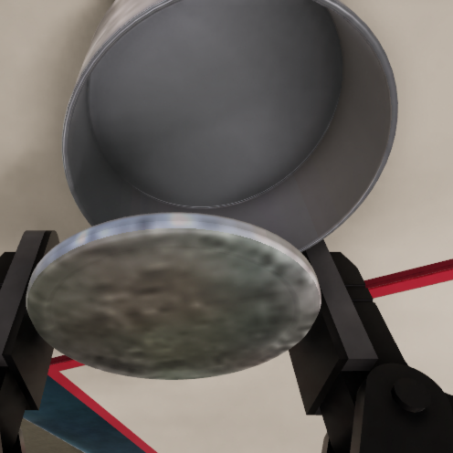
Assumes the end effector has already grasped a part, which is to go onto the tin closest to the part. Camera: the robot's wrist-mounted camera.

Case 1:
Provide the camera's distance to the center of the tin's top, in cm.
7.3 cm

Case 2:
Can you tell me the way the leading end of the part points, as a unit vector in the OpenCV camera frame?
[0.02, -0.78, 0.62]

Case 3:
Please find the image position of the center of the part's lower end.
(170, 312)

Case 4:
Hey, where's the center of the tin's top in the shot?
(222, 171)

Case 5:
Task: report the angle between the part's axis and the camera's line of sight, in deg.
59

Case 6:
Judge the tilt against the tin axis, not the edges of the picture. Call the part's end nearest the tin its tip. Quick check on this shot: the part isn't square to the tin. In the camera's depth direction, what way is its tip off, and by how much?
Toward the camera, 5°

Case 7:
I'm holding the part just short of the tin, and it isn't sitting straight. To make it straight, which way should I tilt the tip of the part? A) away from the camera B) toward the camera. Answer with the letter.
A

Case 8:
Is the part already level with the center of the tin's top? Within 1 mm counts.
No

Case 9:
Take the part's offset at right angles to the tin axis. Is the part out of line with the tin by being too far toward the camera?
No

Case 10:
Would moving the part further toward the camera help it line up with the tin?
Yes

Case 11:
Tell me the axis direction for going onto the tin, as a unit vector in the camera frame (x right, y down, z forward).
[0.02, -0.73, 0.68]

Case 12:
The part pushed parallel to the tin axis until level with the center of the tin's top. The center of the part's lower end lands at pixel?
(170, 271)

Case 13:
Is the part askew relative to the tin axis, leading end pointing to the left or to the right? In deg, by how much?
0°
